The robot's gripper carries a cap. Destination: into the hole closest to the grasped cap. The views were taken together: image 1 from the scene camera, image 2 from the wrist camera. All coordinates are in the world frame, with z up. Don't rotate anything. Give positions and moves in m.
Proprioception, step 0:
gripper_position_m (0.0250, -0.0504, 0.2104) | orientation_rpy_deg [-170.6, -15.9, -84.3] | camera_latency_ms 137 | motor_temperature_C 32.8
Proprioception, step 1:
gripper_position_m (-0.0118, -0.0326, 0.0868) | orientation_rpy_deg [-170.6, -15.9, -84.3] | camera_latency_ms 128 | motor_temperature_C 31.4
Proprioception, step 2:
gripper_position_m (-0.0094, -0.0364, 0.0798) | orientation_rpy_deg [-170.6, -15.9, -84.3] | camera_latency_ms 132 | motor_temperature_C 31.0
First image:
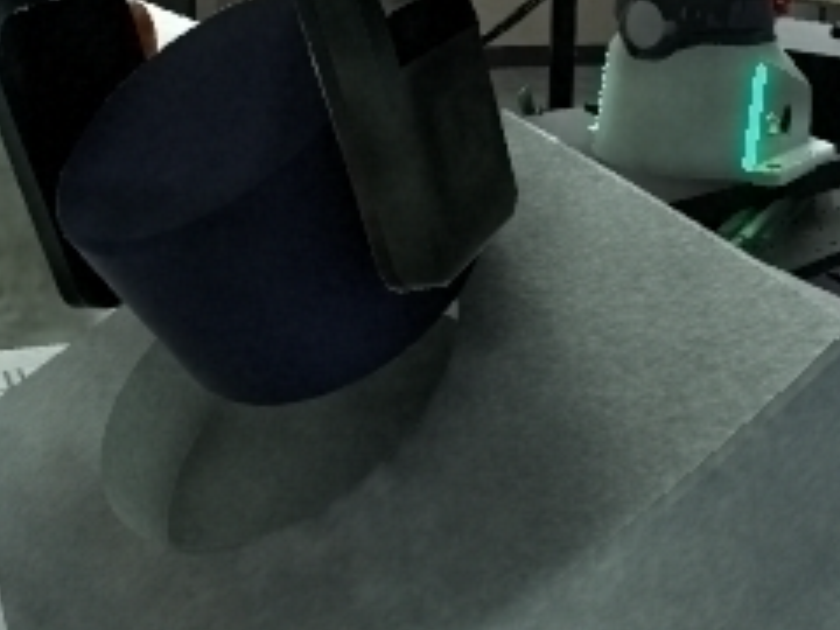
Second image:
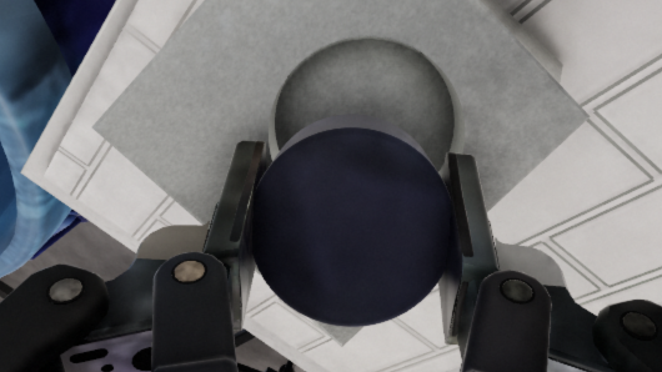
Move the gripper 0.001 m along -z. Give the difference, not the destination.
(0.0000, 0.0000, -0.0010)
